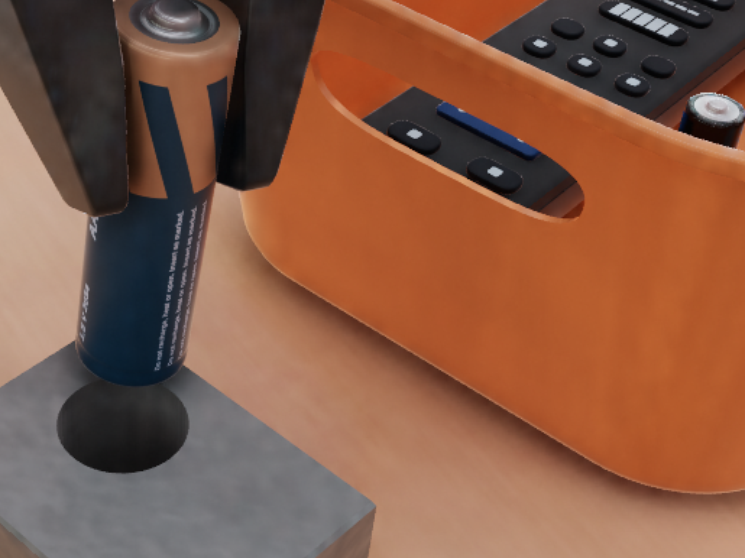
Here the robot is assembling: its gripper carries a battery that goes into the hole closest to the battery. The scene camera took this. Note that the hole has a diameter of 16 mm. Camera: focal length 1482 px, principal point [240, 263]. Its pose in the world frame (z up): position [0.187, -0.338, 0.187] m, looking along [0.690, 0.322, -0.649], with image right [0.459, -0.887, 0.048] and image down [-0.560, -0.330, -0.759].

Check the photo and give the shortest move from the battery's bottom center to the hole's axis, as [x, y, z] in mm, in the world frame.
[-10.5, -5.1, 0.0]
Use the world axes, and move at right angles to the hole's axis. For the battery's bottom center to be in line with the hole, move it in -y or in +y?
-y
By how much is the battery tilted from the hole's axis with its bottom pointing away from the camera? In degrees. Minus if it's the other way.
+0.8
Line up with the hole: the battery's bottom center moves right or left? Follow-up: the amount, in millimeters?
Left, 1.0 mm
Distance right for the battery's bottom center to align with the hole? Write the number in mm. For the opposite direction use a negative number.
-1.0
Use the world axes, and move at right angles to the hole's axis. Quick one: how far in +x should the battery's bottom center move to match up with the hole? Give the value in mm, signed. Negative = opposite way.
-10.5
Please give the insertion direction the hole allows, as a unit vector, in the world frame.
[0.00, 0.00, -1.00]
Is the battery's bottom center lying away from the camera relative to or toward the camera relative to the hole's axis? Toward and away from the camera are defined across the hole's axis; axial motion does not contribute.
Away
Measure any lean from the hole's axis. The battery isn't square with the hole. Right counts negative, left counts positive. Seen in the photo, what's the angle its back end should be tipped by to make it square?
5.3°
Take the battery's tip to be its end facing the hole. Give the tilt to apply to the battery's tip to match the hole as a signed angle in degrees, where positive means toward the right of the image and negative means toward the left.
+5.3°
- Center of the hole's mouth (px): [123, 423]
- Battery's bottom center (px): [131, 349]
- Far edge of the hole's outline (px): [123, 376]
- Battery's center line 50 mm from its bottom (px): [175, 10]
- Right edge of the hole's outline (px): [189, 422]
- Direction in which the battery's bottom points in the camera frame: [-0.14, 0.75, 0.65]
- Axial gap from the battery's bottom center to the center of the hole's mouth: 1.3 mm
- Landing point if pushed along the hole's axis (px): [131, 356]
